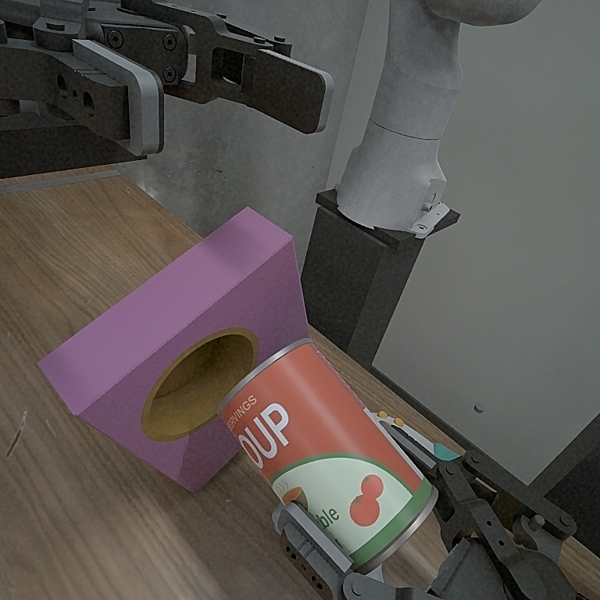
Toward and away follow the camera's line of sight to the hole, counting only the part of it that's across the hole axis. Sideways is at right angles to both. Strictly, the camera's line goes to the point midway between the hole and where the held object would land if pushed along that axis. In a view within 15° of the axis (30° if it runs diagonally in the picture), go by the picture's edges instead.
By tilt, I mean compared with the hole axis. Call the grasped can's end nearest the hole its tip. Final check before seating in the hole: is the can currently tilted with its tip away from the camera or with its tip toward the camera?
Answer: It is tilted with its tip 14° toward the camera.
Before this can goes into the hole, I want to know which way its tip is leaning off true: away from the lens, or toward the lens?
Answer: Toward the lens
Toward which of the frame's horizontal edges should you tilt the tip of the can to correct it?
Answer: Toward the bottom edge
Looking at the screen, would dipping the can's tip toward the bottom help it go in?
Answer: Yes
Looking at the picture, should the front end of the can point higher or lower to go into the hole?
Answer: lower
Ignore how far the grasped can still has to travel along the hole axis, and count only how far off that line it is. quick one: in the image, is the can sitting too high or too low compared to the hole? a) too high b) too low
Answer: a
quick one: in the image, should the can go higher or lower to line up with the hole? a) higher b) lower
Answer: b
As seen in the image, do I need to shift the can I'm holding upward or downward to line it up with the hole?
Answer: downward
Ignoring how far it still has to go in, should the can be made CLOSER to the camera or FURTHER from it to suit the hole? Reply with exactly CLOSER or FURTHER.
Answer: CLOSER
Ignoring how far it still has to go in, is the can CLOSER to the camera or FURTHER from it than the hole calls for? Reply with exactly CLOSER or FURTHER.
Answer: FURTHER
